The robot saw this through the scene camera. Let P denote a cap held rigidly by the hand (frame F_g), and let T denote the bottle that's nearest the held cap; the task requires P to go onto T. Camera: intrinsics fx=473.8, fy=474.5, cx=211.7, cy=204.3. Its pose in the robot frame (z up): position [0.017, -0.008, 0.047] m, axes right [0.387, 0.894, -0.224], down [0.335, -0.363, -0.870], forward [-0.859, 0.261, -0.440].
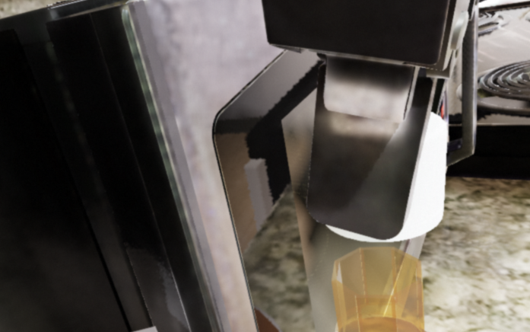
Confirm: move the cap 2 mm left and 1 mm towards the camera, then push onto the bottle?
Yes. It's already straight, so go ahead.

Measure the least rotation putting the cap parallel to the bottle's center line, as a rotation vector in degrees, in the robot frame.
[1, 0, 0]

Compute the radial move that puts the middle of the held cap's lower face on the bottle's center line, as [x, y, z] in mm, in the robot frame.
[-0.6, -2.6, 0.0]

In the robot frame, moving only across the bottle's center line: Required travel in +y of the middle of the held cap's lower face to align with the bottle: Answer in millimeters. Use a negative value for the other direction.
-3

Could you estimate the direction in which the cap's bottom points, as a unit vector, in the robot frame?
[0.00, -0.01, -1.00]

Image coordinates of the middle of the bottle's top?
(375, 270)

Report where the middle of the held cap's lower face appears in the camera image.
(380, 212)

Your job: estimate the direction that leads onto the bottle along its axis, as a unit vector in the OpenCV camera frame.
[0.22, 0.87, 0.44]

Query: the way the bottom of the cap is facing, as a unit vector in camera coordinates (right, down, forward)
[0.21, 0.87, 0.44]

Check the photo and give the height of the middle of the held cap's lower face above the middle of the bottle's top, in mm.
19 mm

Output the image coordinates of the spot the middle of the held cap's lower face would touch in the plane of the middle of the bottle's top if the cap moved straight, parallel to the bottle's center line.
(384, 268)

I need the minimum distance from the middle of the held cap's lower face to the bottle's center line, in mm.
3 mm

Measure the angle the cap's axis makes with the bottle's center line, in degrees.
1 degree
